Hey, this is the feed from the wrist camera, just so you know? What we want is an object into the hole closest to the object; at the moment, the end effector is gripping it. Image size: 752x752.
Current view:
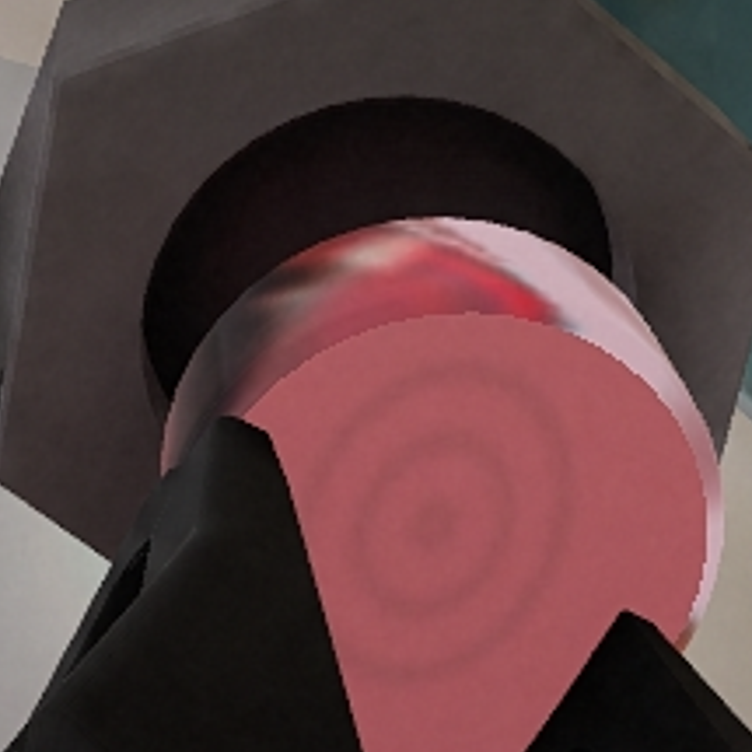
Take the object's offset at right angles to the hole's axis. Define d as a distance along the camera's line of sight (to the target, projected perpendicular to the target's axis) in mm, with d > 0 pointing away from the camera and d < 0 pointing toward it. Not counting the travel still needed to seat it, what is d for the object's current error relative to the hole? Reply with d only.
6
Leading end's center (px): [421, 453]
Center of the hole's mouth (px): [392, 335]
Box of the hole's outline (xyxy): [140, 96, 637, 558]
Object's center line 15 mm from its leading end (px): [446, 536]
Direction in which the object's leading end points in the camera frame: [-0.10, -0.29, 0.95]
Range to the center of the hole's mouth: 19.6 cm
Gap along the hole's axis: 12 mm
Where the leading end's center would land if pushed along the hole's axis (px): [403, 395]
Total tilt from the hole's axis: 0.2°
